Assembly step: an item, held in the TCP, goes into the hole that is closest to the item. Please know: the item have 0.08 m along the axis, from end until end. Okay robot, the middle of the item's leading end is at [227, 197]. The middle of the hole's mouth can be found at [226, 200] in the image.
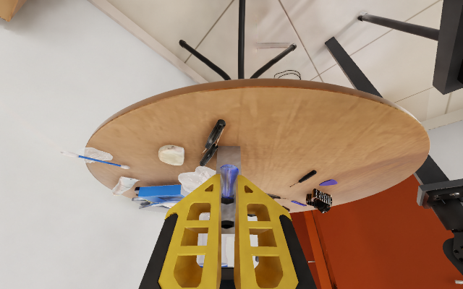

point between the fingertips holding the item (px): [228, 177]
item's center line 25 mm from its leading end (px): [228, 191]
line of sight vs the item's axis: 11°
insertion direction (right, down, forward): [-0.03, 0.55, 0.84]
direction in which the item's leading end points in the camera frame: [-0.03, 0.50, 0.87]
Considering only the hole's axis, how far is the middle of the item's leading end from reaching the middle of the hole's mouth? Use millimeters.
Hard to tell when looking along the axis: about 0 to 3 mm. A look from the side would help.
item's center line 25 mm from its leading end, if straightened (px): [228, 189]
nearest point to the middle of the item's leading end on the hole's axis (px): [226, 200]
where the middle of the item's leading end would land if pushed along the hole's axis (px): [227, 197]
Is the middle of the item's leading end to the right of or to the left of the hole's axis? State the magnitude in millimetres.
0.8 mm right
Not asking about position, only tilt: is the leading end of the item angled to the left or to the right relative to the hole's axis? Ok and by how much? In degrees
0°
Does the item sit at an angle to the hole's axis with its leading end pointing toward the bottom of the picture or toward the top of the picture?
up
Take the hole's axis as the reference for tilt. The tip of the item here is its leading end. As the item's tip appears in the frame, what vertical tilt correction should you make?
Tip tilted down
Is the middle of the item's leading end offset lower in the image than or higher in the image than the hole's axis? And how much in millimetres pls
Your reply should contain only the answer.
2.9 mm higher
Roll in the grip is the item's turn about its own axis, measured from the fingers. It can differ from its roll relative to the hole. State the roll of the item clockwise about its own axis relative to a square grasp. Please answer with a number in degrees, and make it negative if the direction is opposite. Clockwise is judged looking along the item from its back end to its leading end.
+7
